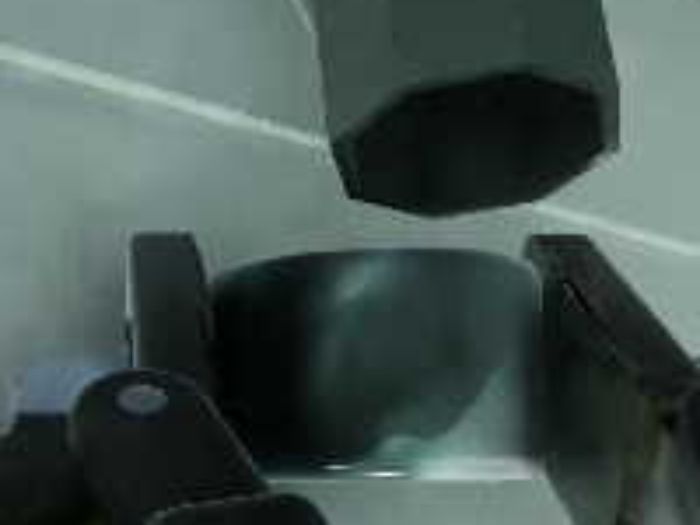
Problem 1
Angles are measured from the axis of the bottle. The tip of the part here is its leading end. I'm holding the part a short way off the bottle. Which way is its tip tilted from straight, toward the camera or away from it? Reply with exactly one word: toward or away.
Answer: toward
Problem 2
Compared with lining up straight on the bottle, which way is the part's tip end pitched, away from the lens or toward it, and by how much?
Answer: Toward the lens, 18°
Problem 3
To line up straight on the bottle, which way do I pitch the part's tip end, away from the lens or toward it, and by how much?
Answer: Away from the lens, 18°
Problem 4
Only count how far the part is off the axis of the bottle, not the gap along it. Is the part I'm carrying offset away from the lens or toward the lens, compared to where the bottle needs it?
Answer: It's offset away from the lens.
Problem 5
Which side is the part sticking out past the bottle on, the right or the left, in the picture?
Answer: left
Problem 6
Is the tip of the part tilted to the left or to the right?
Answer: The tip is tilted to the right.
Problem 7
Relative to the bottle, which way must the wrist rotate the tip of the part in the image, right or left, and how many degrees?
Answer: Left, 6 degrees
